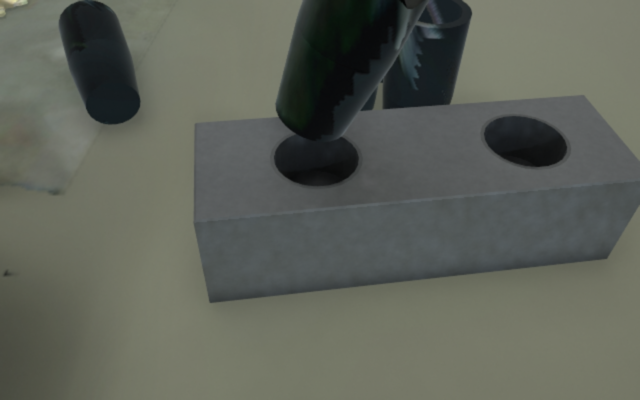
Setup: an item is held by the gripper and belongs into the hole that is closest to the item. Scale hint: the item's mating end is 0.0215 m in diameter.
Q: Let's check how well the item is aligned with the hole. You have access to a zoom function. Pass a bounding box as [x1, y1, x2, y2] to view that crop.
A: [110, 0, 430, 320]
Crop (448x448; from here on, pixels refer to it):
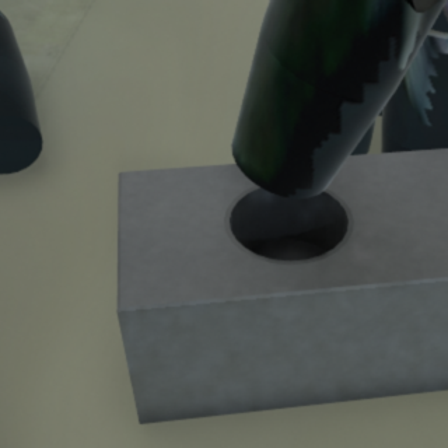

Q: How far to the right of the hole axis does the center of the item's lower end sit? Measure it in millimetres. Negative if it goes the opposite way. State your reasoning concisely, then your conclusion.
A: Bottom at (282, 159), hole at (289, 220)
Gap along the axis ≈ 13.0 mm
Pushed straight in, it lands at (281, 215)
Its miss has a component of 7.3 px to the left
Scale that way ≈ 5.32 px/mm
Offset = 7.3 / 5.32 = 1.4 mm
Answer: -1.4

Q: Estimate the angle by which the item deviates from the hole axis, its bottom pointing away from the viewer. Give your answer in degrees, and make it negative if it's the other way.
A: +6

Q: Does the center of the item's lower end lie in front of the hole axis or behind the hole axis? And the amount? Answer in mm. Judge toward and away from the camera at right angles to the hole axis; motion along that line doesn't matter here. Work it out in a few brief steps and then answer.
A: Bottom at (282, 159), hole at (289, 220)
Gap along the axis ≈ 13.0 mm
Pushed straight in, it lands at (281, 215)
Its miss has a component of 4.5 px away from the viewer
Scale that way ≈ 3.45 px/mm
Offset = 4.5 / 3.45 = 1.3 mm
Answer: 1.3 mm behind
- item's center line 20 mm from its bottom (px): (323, 69)
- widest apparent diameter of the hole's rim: 119 px
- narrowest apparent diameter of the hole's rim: 77 px
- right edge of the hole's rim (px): (348, 221)
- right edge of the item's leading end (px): (332, 172)
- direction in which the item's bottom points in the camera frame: [-0.34, 0.60, 0.73]
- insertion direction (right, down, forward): [-0.02, 0.71, 0.70]
